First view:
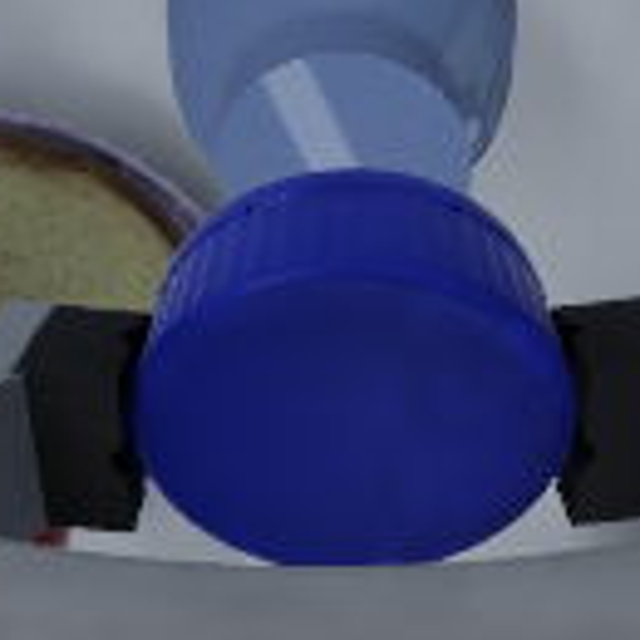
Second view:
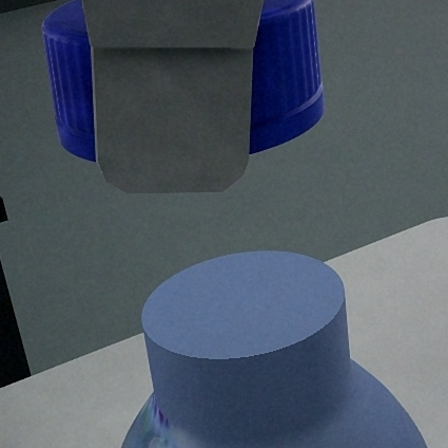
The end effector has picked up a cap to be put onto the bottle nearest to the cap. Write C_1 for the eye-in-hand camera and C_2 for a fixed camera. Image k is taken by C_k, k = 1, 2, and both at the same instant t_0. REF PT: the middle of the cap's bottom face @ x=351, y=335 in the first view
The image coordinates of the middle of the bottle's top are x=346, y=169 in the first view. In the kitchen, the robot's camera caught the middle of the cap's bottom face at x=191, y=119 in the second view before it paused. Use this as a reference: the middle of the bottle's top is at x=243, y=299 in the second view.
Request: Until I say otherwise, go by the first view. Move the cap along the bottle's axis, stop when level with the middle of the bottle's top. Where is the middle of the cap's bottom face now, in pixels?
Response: x=345, y=193
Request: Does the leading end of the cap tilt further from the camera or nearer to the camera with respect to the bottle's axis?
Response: Further
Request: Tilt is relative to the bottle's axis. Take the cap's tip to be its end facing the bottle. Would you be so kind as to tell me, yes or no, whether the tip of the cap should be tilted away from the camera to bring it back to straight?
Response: No
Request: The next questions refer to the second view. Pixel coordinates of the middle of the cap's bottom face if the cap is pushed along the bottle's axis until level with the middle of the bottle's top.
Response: x=220, y=302
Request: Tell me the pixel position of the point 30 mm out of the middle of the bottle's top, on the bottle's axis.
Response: x=218, y=129
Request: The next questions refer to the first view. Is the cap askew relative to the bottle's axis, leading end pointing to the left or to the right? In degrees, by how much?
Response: 0.8 degrees right
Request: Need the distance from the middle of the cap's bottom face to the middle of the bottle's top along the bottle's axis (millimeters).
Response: 32
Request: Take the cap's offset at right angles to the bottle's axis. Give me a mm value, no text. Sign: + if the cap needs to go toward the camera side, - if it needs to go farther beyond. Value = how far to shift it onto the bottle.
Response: 4
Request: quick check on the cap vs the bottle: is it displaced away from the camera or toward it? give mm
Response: away from the camera, 4 mm
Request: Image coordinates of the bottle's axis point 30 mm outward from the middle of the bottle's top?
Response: x=351, y=295
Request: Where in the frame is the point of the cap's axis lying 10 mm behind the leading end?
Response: x=351, y=394
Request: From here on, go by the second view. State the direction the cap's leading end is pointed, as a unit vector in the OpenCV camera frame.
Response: [0.09, 0.90, 0.43]
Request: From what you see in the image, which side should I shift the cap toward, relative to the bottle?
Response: The right
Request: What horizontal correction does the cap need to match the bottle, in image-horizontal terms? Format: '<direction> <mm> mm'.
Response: right 4 mm
